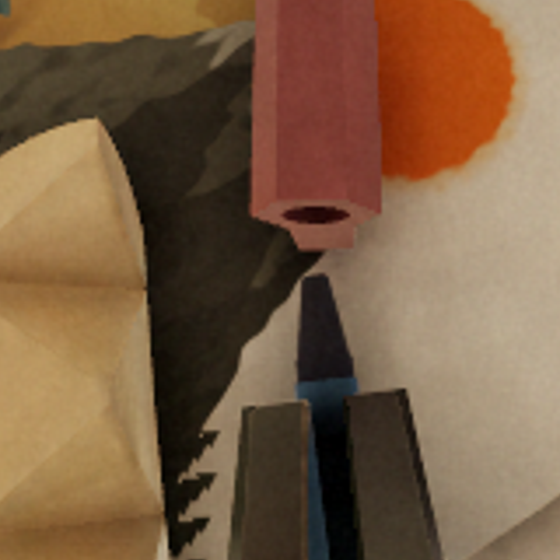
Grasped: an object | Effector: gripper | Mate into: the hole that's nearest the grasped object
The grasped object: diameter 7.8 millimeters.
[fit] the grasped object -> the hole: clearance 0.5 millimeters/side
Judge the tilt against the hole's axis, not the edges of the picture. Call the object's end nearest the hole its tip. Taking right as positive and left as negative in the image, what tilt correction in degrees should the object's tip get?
6°
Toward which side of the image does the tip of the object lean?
Left
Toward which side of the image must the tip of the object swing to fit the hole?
Right
